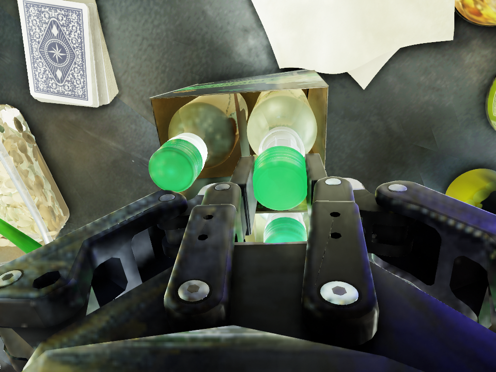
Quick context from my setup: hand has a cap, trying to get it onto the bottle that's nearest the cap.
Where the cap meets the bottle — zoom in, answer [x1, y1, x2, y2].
[240, 130, 340, 230]
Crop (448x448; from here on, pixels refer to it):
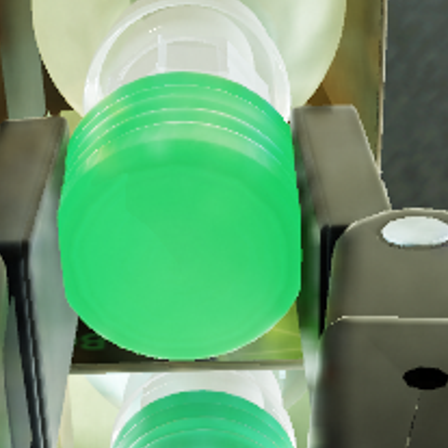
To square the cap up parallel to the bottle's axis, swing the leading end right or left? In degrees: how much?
Left, 1°
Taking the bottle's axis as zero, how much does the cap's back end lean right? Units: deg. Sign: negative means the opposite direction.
-1
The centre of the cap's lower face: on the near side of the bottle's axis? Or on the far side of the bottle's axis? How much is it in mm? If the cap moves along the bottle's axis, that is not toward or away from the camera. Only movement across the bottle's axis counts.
Near side, 0.2 mm
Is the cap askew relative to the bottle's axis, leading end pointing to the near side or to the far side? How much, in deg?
Near side, 8°
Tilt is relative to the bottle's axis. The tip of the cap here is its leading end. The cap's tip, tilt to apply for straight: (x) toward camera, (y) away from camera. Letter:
y
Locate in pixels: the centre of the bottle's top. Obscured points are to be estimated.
(185, 151)
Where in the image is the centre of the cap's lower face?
(182, 173)
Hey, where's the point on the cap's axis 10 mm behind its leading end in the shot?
(180, 220)
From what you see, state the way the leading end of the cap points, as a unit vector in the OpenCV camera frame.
[0.11, -0.52, 0.85]
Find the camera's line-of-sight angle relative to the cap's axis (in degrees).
28°
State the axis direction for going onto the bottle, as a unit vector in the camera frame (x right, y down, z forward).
[0.10, -0.40, 0.91]
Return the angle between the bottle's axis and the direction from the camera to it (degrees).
20°
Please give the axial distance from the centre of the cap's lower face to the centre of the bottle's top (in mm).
7.6 mm
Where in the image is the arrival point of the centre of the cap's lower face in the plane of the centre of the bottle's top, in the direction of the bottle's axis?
(183, 149)
